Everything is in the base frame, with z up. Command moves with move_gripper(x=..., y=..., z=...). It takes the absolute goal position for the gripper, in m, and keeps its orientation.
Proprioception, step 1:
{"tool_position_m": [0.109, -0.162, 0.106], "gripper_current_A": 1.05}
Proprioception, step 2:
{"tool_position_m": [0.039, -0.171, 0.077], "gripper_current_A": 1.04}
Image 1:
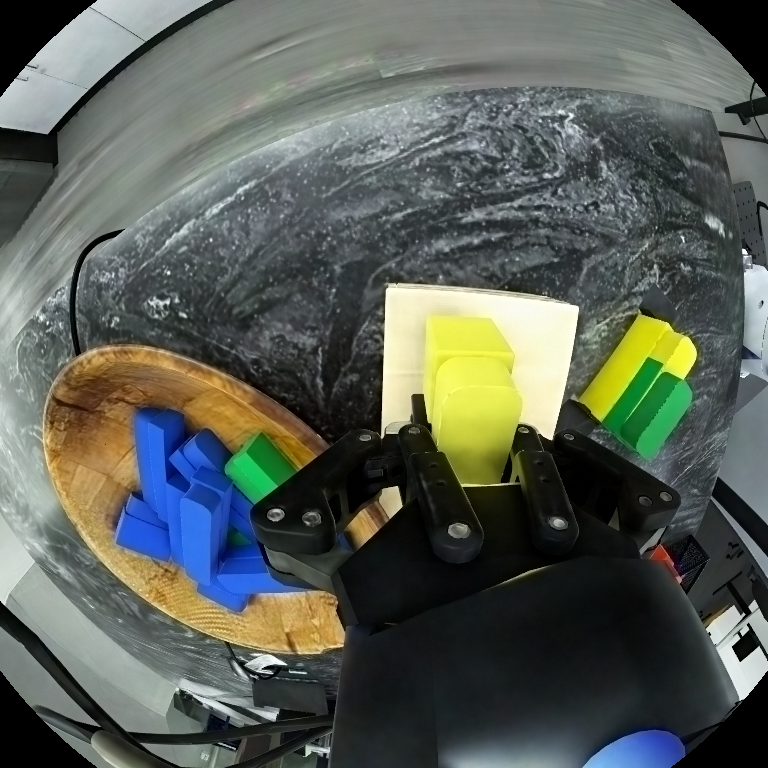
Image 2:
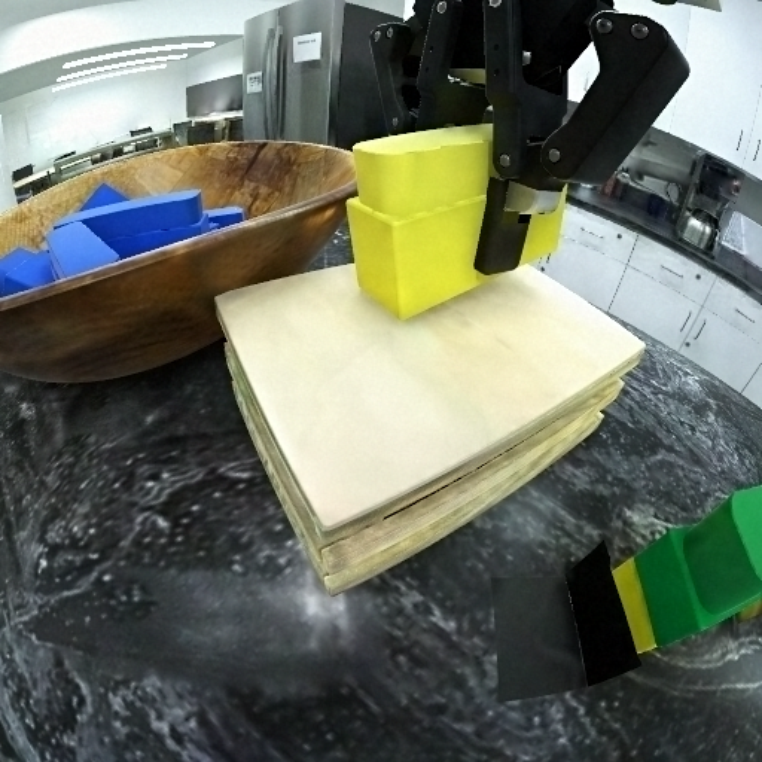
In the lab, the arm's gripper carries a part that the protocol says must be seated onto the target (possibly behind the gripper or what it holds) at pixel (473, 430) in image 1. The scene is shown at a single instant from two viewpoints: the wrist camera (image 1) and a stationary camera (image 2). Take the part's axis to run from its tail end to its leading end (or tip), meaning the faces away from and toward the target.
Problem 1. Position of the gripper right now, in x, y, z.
[0.039, -0.171, 0.077]
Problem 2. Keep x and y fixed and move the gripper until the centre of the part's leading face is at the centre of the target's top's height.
move_gripper(x=0.039, y=-0.171, z=0.067)
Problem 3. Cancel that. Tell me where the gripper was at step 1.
[0.109, -0.162, 0.106]
